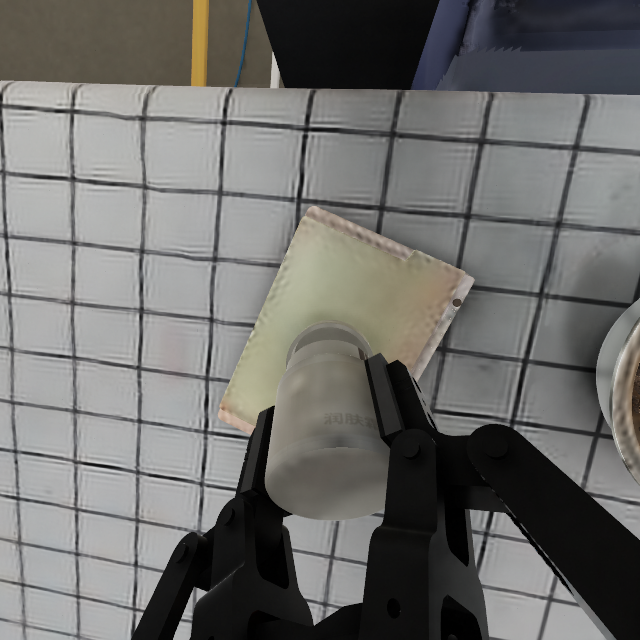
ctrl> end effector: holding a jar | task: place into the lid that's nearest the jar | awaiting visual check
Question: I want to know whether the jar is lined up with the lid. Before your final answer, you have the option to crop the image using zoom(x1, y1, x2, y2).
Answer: zoom(190, 270, 460, 540)
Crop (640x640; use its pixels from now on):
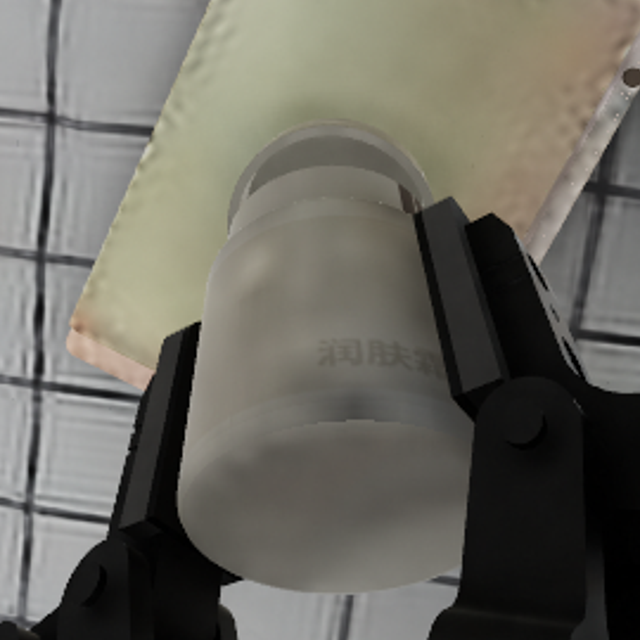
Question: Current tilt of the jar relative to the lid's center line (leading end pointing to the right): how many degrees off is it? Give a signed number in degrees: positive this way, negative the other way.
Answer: -10
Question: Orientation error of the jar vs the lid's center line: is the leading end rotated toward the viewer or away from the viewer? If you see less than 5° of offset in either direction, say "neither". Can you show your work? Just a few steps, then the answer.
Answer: Leading end at (329, 246)
50 mm back along its center line: (346, 494)
If it were straight, that would be at (306, 371)
The difference has a component of 133.2 px away from the viewer
At about 6.7 px/mm, that's 133.2 / 6.7 = 19.9 mm
Its back end leans asin(19.9 / 50) = 23° that way, so its leading end points toward the viewer
=> Toward
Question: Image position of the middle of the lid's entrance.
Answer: (331, 230)
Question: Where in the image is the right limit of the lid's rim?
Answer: (426, 249)
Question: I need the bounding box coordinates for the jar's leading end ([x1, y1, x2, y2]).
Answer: [227, 165, 431, 315]
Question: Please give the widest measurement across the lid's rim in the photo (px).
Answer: 193
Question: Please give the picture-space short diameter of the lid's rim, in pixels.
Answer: 182
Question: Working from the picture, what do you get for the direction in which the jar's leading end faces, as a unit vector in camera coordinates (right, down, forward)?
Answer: [-0.02, -0.54, 0.84]
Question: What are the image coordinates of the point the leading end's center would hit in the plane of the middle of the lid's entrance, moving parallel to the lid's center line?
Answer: (333, 230)
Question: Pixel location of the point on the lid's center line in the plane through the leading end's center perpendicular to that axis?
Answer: (328, 246)
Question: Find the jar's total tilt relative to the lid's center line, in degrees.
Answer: 26
